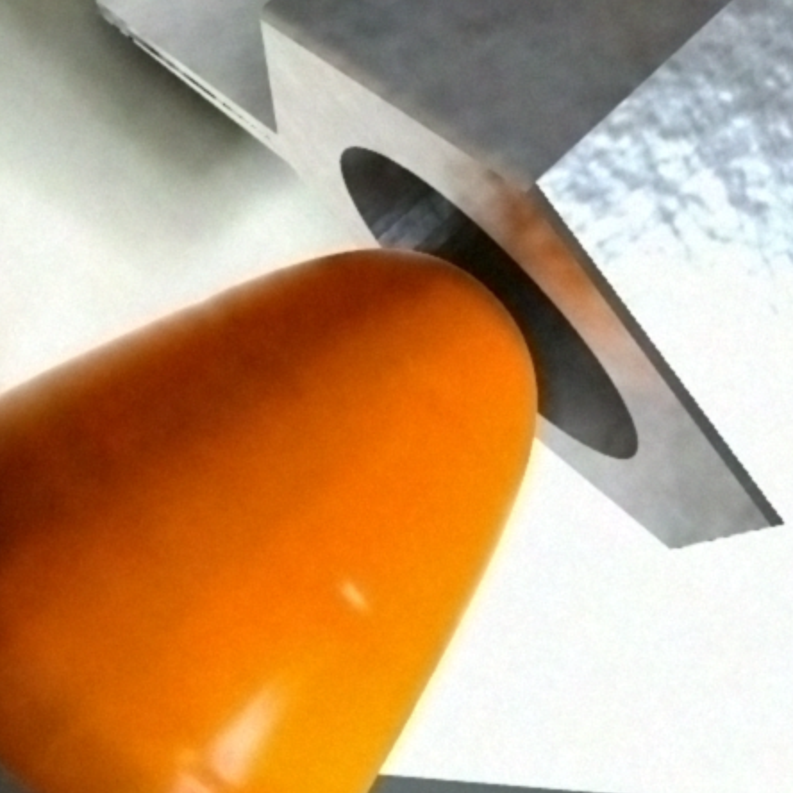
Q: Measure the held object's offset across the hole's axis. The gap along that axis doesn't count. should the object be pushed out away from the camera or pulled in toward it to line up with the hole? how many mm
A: pushed out away from the camera, 8 mm
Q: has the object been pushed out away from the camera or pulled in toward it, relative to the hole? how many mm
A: pulled in toward the camera, 8 mm
